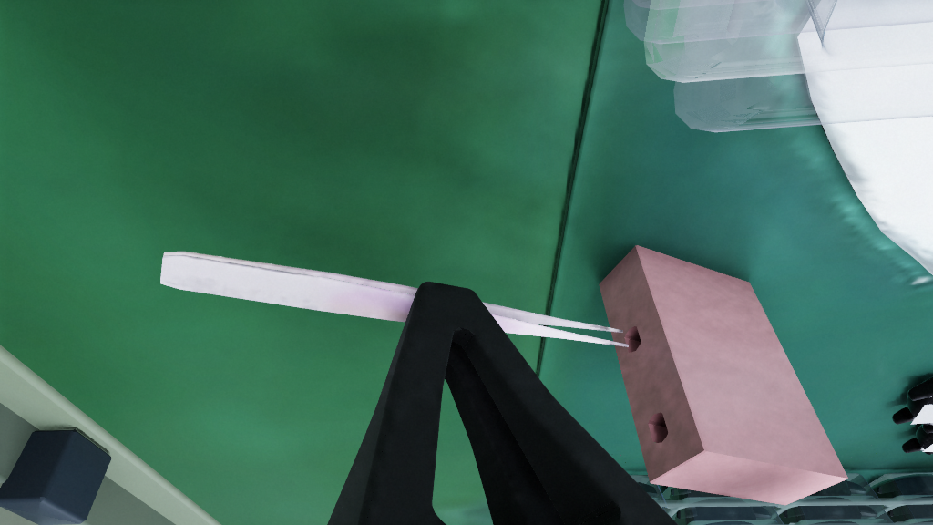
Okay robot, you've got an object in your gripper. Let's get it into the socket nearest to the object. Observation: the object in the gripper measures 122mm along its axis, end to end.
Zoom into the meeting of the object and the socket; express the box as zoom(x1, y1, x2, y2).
zoom(570, 280, 700, 410)
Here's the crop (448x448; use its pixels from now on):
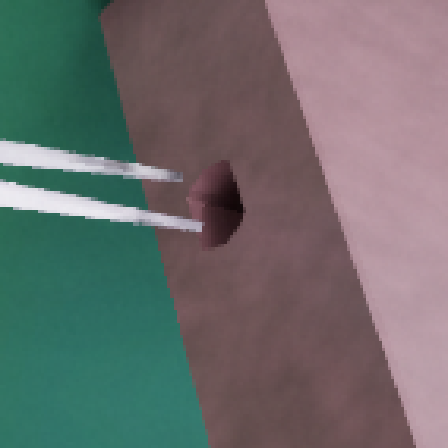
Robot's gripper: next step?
Tilt the object's tail end 5 deg toward the top of the picture and 5 deg to the far side, pivoting on its leading end. Then guide it straight in.
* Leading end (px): (189, 201)
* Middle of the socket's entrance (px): (215, 205)
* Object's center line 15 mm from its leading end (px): (48, 179)
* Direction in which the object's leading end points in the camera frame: [0.89, 0.18, 0.41]
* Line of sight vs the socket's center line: 53 deg
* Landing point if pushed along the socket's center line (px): (210, 206)
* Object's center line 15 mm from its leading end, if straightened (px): (41, 162)
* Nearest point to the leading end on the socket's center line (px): (194, 200)
